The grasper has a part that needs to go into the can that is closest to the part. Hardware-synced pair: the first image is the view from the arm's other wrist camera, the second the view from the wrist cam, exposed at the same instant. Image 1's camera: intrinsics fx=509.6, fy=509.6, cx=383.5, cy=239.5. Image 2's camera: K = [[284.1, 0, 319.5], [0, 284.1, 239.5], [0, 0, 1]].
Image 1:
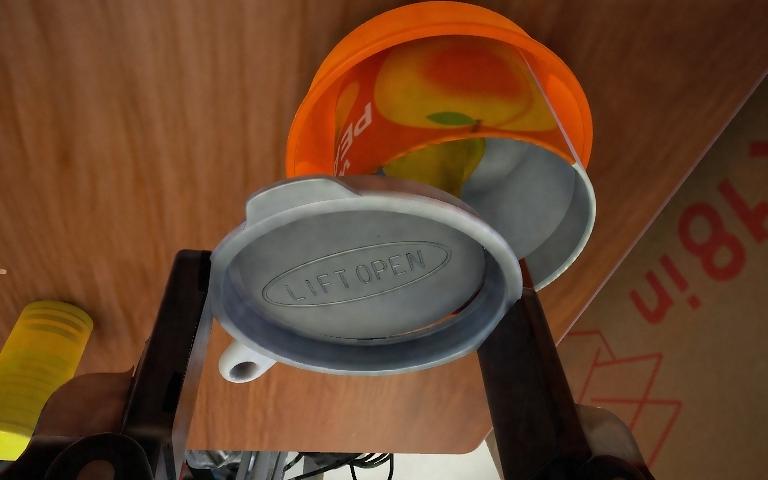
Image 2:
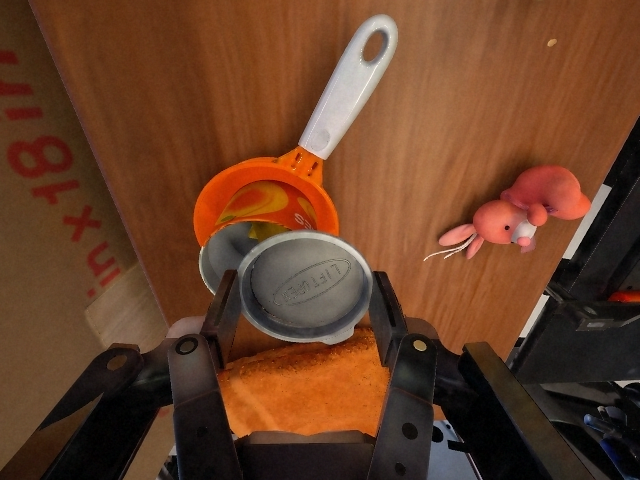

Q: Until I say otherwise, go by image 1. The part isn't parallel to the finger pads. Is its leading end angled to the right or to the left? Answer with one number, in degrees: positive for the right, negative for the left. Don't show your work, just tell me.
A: 0

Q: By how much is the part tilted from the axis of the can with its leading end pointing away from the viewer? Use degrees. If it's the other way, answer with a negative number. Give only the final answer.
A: -3

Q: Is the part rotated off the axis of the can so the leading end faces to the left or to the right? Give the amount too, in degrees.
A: right, 1°

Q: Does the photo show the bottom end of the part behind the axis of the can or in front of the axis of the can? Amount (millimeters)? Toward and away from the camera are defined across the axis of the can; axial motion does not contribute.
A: in front, 6.1 mm

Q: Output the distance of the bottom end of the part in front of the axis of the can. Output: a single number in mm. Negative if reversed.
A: 6.1

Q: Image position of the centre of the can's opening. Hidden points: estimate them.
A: (462, 240)

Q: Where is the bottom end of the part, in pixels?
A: (364, 272)

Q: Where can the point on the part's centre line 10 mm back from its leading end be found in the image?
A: (364, 310)

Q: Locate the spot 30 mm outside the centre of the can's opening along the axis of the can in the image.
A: (486, 345)

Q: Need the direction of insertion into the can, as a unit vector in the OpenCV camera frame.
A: [-0.05, -0.72, 0.69]

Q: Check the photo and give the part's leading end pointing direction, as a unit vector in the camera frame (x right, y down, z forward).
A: [-0.04, -0.76, 0.65]

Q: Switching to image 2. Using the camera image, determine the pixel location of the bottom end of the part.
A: (305, 281)

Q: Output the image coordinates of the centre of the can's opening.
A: (260, 271)

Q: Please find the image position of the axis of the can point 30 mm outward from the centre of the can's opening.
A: (250, 313)

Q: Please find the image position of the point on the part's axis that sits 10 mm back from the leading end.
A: (305, 294)

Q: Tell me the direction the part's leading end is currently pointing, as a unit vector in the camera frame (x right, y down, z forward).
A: [-0.04, -0.47, 0.88]

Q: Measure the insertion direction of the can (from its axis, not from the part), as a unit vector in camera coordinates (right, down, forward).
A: [-0.03, -0.53, 0.85]

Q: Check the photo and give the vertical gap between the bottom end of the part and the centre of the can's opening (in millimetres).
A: 11.5 mm

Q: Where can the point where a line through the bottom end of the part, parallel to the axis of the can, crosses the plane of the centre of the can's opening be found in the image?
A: (305, 267)

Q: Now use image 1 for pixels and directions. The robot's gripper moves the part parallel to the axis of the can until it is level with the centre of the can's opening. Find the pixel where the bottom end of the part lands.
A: (363, 236)
